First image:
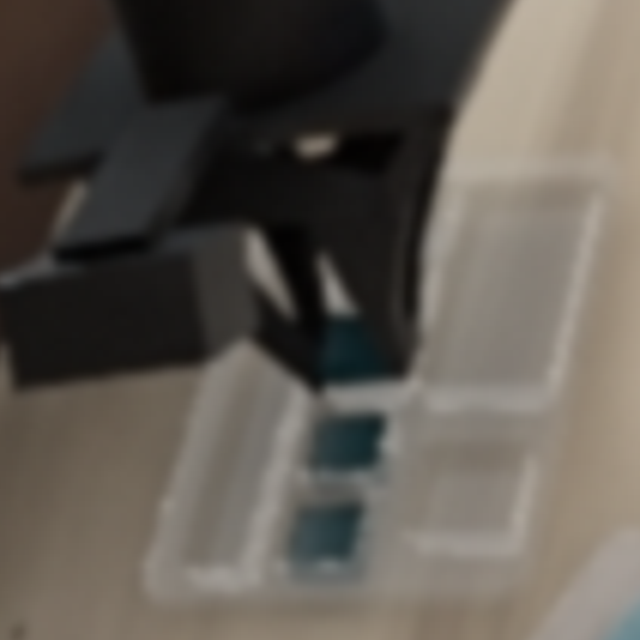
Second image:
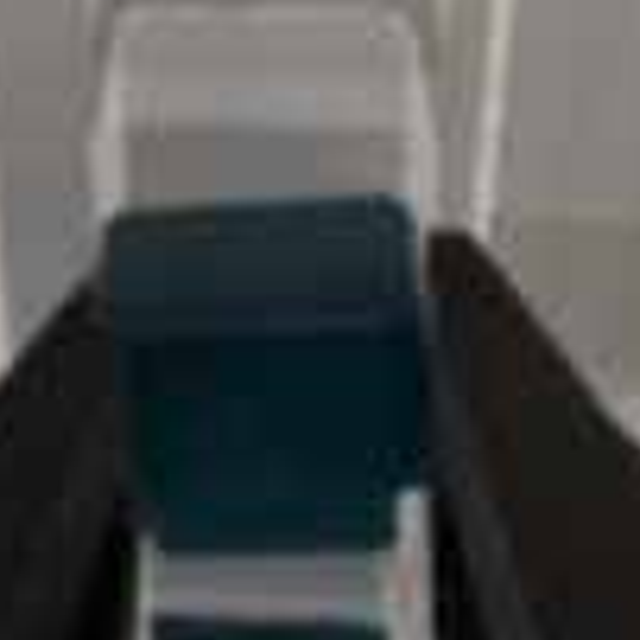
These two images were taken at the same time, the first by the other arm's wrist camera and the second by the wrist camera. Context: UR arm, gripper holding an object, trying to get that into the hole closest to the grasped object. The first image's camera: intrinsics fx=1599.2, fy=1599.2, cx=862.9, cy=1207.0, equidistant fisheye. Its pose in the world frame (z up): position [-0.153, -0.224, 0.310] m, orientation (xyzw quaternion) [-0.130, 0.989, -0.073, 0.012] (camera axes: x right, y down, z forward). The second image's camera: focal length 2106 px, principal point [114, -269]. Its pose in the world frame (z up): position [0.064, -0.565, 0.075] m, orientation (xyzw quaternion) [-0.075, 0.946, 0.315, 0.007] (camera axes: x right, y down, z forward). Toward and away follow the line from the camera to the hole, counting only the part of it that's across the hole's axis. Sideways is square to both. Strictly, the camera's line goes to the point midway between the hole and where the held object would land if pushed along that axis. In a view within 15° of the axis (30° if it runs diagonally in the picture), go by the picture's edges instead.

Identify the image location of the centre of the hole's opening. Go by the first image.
[368, 353]
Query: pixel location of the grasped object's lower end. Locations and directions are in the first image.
[367, 357]
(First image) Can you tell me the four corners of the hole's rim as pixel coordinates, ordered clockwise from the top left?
[339, 323], [417, 319], [398, 386], [319, 389]
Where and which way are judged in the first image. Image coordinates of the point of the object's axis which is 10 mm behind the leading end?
[357, 335]
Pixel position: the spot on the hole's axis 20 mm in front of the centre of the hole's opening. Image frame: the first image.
[348, 307]
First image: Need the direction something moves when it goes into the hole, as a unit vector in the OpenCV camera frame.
[0.00, 0.15, 0.99]
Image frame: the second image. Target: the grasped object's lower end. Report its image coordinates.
[270, 285]
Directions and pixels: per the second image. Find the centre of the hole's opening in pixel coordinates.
[263, 250]
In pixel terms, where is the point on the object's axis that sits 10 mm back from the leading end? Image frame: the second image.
[270, 418]
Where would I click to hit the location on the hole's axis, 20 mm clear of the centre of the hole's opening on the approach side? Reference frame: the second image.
[261, 523]
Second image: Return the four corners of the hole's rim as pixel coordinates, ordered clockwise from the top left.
[88, 124], [443, 132], [422, 367], [101, 357]
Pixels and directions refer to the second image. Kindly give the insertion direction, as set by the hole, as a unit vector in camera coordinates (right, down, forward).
[0.06, -0.59, 0.80]
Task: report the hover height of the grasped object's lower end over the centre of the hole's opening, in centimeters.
0.12
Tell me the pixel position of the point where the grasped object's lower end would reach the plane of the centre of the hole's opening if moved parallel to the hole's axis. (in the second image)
[270, 271]
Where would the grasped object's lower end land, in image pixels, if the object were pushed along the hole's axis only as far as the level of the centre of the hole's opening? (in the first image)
[368, 359]
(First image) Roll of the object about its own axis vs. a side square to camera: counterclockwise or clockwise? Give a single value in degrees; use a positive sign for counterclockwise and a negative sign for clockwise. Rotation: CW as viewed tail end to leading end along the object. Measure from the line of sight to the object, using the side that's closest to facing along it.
-25
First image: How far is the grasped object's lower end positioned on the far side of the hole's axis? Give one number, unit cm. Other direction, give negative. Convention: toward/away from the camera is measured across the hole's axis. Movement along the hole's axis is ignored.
-0.20
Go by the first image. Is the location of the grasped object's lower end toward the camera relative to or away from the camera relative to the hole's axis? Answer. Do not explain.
toward
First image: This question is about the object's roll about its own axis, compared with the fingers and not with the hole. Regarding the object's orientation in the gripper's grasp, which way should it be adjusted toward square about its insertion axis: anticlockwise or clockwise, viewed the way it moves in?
Clockwise
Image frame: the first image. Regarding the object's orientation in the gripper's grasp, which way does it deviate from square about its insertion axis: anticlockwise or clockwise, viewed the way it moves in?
Anticlockwise
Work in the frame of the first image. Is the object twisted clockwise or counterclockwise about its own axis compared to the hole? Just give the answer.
counterclockwise
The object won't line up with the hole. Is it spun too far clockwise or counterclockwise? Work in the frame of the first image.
It's spun 7° too far counterclockwise.
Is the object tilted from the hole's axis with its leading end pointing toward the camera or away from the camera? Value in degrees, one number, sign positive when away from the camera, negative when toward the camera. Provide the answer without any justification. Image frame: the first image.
2
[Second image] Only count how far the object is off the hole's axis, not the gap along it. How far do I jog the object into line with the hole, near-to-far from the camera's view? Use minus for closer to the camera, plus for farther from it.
-2.0 mm
